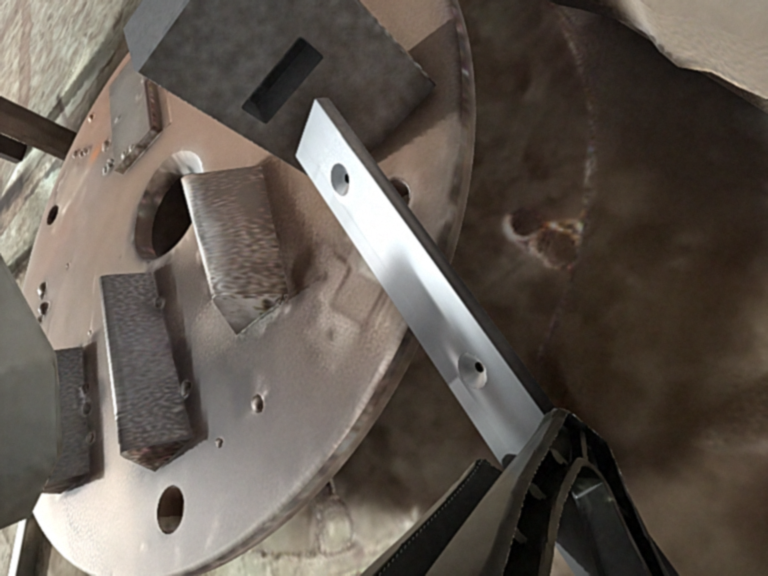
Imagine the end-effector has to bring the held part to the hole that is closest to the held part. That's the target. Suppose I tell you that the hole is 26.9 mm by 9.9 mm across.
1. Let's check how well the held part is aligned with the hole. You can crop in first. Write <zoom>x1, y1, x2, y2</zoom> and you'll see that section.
<zoom>60, 0, 510, 450</zoom>
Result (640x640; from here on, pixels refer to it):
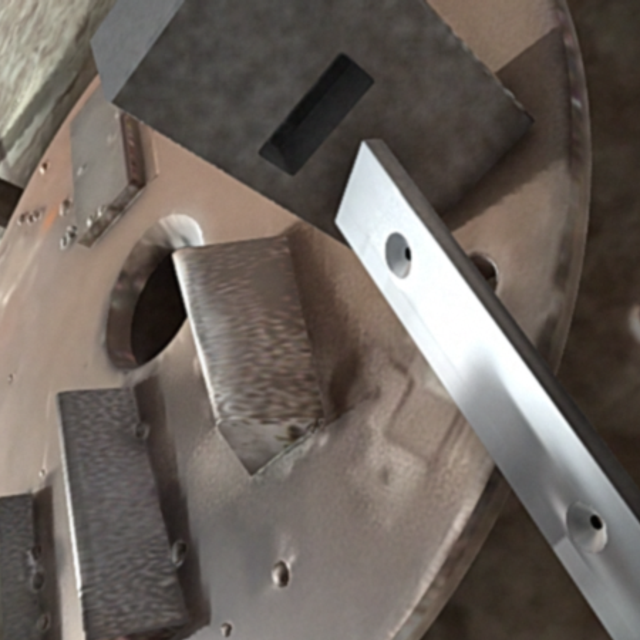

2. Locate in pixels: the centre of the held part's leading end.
(356, 181)

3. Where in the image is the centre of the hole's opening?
(315, 117)

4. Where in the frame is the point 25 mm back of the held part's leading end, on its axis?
(417, 268)

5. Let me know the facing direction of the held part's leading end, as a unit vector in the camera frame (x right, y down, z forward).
[-0.52, -0.78, 0.34]

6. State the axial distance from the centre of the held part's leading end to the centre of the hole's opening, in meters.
0.012

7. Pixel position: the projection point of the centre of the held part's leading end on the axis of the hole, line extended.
(334, 149)

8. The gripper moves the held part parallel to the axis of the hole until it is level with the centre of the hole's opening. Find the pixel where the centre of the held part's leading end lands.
(338, 149)

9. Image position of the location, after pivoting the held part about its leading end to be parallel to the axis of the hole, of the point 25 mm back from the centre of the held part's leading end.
(399, 255)

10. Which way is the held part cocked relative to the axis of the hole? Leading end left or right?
left

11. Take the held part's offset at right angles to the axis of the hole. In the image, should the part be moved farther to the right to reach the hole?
No

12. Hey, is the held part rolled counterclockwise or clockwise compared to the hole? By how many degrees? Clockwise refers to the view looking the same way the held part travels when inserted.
30° counterclockwise

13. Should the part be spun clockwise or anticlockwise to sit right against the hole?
clockwise

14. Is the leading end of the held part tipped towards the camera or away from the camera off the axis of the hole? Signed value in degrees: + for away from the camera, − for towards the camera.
-14

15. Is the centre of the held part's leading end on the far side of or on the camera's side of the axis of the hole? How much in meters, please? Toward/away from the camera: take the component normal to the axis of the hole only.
0.009 m to the far side

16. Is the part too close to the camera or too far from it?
Too far
